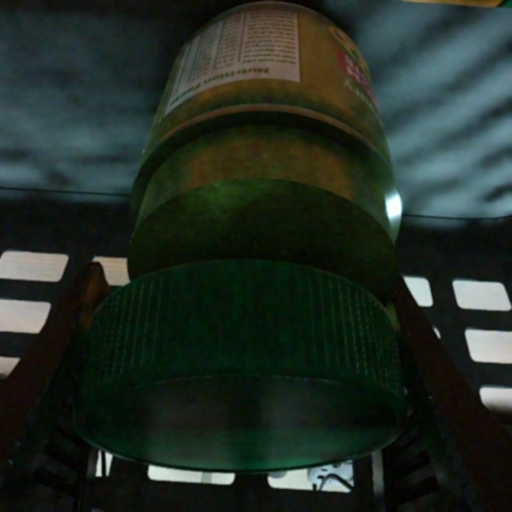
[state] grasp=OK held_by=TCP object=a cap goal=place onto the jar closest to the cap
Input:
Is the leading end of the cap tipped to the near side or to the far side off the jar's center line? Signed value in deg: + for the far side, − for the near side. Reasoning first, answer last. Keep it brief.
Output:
Leading end at [242, 346]
20 mm back along its center line: [241, 436]
If it were straight, that would be at [235, 433]
The difference has a component of 3.4 px to the far side
At about 1.92 px/mm, that's 3.4 / 1.92 = 1.8 mm
Its rear end leans asin(1.8 / 20) = 5° that way, so its leading end points to the near side
Answer: -5
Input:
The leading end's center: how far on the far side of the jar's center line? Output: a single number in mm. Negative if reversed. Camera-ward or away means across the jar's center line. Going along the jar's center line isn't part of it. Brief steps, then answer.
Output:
Leading end at [242, 346], jar at [261, 285]
Gap along the axis ≈ 9.0 mm
Pushed straight on, it lands at [244, 314]
Its miss has a component of 29.8 px to the far side
Scale that way ≈ 2.59 px/mm
Offset = 29.8 / 2.59 = 11.5 mm
Answer: 11.5
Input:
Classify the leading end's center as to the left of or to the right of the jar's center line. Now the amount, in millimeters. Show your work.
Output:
Leading end at [242, 346], jar at [261, 285]
Gap along the axis ≈ 9.0 mm
Pushed straight on, it lands at [244, 314]
Its miss has a component of 15.2 px left
Scale that way ≈ 4.3 px/mm
Offset = 15.2 / 4.3 = 3.5 mm
Answer: Left, 3.5 mm
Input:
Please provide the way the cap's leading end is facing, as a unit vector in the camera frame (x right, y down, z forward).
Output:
[-0.01, -0.80, 0.60]
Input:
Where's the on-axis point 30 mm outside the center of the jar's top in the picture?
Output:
[255, 415]
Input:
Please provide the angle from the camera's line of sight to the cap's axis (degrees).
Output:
64 deg
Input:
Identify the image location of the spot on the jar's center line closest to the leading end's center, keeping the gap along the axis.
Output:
[260, 318]
